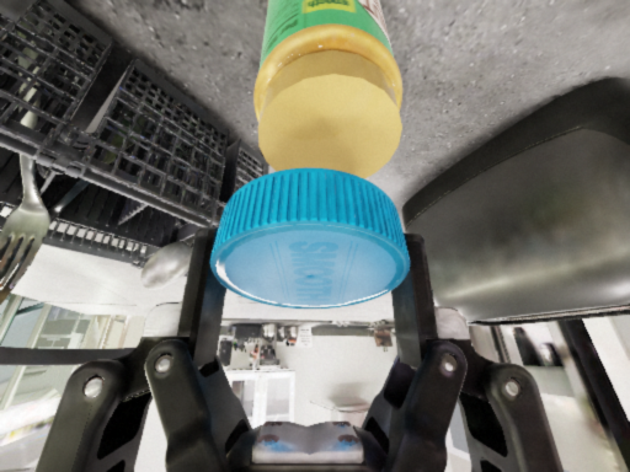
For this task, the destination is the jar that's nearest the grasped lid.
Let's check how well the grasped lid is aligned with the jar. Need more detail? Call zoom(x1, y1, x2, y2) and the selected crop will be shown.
zoom(140, 0, 480, 340)
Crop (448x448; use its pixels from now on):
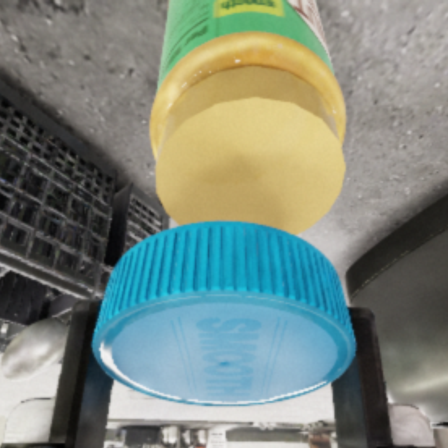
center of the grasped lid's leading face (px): (225, 308)
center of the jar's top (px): (249, 191)
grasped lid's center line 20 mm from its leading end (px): (224, 365)
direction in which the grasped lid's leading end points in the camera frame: [0.00, -0.82, 0.57]
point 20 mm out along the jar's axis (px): (251, 236)
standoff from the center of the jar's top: 43.6 mm
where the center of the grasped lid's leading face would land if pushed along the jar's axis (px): (224, 205)

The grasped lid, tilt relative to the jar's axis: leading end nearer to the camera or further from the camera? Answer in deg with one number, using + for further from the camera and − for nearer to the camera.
9

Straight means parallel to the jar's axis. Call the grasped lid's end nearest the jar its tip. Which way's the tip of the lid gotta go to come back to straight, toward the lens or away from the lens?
Toward

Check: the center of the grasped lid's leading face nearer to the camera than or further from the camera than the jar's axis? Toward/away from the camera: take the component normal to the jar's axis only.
further

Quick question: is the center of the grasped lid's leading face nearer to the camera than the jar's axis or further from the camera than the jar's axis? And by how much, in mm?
further, 6.2 mm
